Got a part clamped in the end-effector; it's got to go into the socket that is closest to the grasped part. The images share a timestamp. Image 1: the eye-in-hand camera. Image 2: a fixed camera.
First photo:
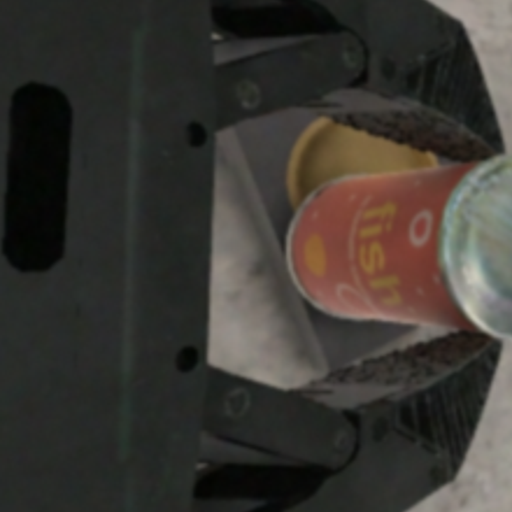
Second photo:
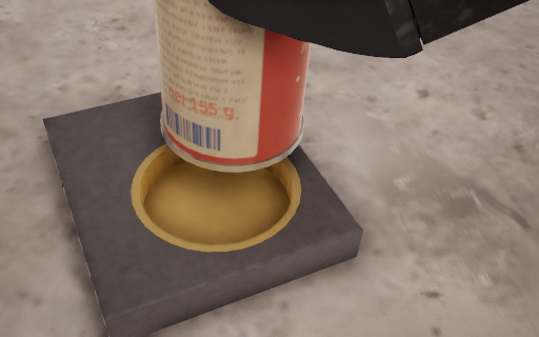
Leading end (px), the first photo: (365, 246)
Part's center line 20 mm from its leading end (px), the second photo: (233, 77)
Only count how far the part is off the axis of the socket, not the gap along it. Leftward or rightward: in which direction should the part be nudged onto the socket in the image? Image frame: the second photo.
Leftward
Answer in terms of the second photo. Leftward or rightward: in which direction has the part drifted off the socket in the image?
Rightward
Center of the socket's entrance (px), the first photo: (372, 183)
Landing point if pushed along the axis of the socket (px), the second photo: (232, 139)
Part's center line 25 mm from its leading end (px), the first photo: (403, 246)
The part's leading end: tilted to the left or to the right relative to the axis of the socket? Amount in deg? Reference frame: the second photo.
Left, 1°
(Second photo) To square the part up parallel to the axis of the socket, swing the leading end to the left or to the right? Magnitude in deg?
Right, 1°
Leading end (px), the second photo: (232, 123)
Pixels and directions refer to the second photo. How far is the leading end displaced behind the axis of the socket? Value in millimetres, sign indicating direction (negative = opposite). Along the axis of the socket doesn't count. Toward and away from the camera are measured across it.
23.4
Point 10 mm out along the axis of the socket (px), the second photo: (216, 163)
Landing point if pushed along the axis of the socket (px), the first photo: (354, 246)
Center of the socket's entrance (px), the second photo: (217, 185)
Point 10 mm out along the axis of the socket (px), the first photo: (386, 181)
